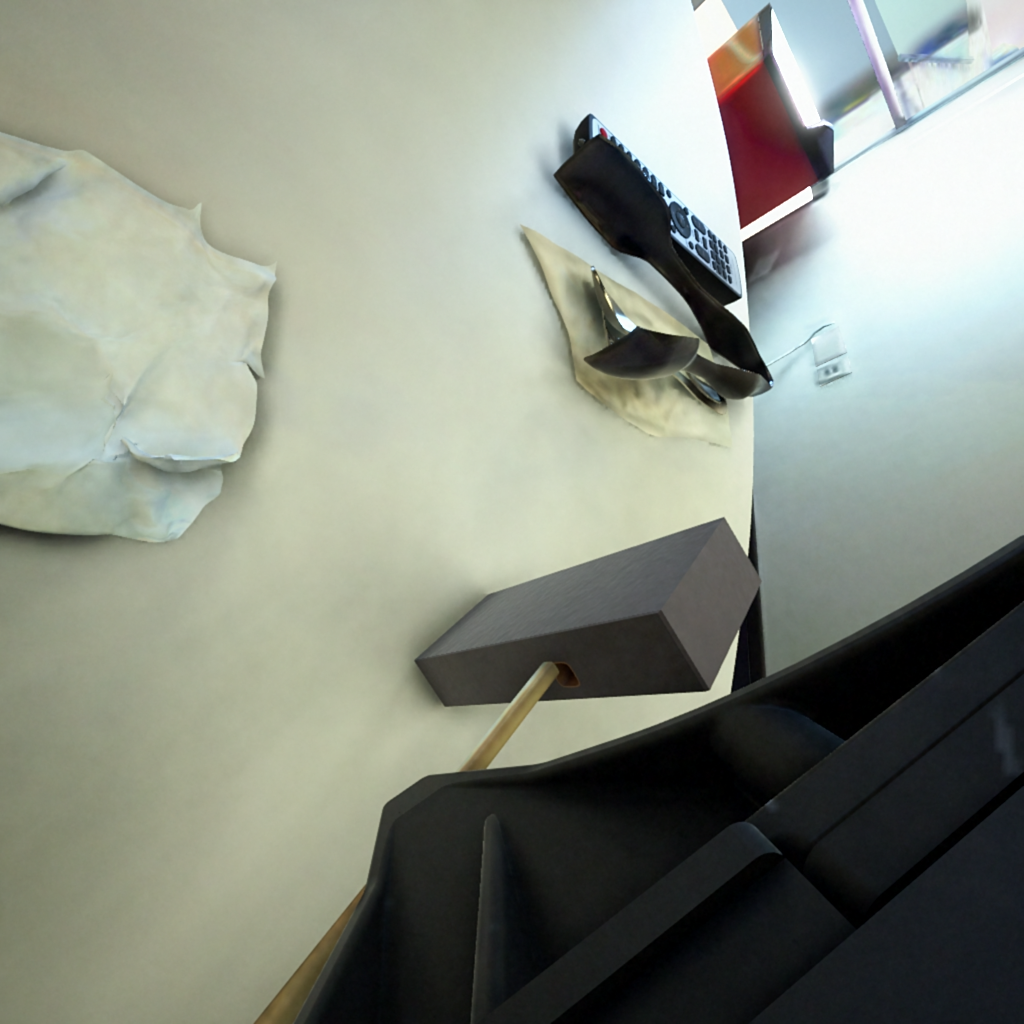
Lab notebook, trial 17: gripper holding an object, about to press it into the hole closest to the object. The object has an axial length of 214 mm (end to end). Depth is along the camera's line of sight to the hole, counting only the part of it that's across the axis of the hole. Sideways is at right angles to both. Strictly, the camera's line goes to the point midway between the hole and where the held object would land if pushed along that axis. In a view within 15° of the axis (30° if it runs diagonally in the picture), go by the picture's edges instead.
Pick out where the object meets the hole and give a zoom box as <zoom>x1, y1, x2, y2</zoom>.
<zoom>490, 630, 600, 740</zoom>
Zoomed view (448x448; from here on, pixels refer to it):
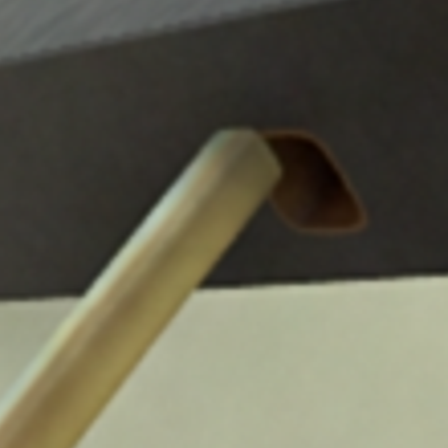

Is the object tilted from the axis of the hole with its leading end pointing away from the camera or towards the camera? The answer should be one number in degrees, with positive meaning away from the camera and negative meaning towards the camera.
-3

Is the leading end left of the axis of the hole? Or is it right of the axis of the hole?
Left

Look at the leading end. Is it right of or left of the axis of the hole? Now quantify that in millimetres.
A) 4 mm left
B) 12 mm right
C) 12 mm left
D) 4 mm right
A

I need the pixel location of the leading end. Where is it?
(250, 152)

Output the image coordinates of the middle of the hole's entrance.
(302, 182)

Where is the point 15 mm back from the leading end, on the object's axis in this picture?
(119, 320)

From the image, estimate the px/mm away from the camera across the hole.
8.8

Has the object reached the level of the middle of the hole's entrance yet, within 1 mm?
Yes

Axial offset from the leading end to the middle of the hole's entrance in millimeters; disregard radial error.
1 mm

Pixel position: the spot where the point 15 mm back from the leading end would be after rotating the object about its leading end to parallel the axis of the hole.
(119, 310)

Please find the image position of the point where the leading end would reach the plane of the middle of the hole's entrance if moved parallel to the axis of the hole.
(255, 145)
